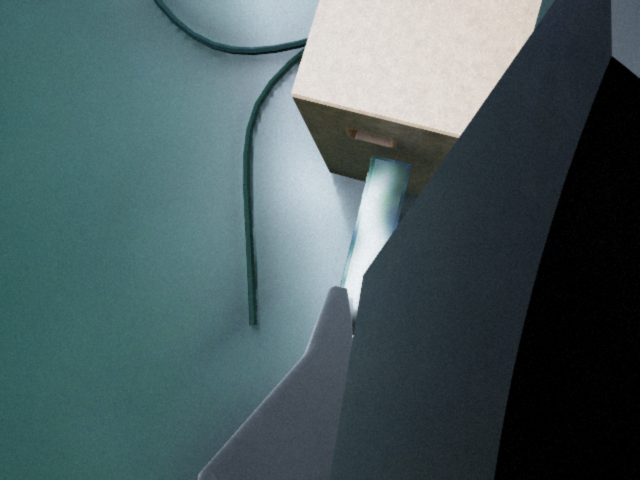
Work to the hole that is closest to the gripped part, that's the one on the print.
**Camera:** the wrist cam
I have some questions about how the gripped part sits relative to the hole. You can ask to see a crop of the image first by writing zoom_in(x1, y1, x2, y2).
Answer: zoom_in(280, 70, 500, 290)
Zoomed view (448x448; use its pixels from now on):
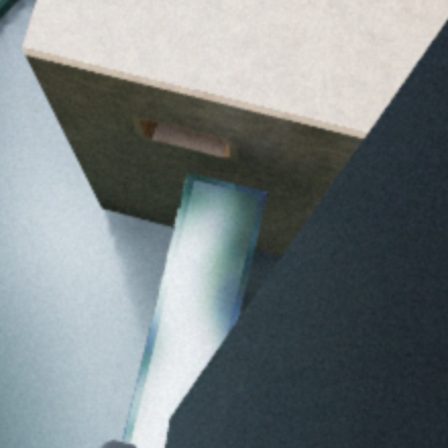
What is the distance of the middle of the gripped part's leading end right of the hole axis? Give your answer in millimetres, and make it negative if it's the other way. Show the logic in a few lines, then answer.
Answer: Leading end at [226, 185], hole at [185, 139]
Gap along the axis ≈ 4.2 mm
Pushed straight in, it lands at [237, 150]
Its miss has a component of 52.7 px right
Scale that way ≈ 8.9 px/mm
Offset = 52.7 / 8.9 = 5.9 mm
Final answer: 5.9
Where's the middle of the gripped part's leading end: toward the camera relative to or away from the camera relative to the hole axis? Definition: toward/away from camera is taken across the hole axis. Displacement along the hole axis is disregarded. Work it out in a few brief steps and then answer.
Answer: Leading end at [226, 185], hole at [185, 139]
Gap along the axis ≈ 4.2 mm
Pushed straight in, it lands at [237, 150]
Its miss has a component of 3.7 px toward the camera
Scale that way ≈ 2.24 px/mm
Offset = 3.7 / 2.24 = 1.7 mm
Final answer: toward
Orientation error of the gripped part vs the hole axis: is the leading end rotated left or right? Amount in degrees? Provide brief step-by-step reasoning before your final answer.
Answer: Leading end at [226, 185]
20 mm back along its center line: [175, 356]
If it were straight, that would be at [177, 356]
The difference has a component of 1.5 px left
At about 9.08 px/mm, that's 1.5 / 9.08 = 0.2 mm
Its rear end leans asin(0.2 / 20) = 1° that way, so its leading end points right
Final answer: right, 1°
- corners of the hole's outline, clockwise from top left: [139, 118], [228, 140], [230, 159], [145, 137]
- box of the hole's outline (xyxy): [139, 118, 230, 159]
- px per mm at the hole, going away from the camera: 2.2
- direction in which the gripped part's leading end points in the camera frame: [0.29, -0.95, 0.09]
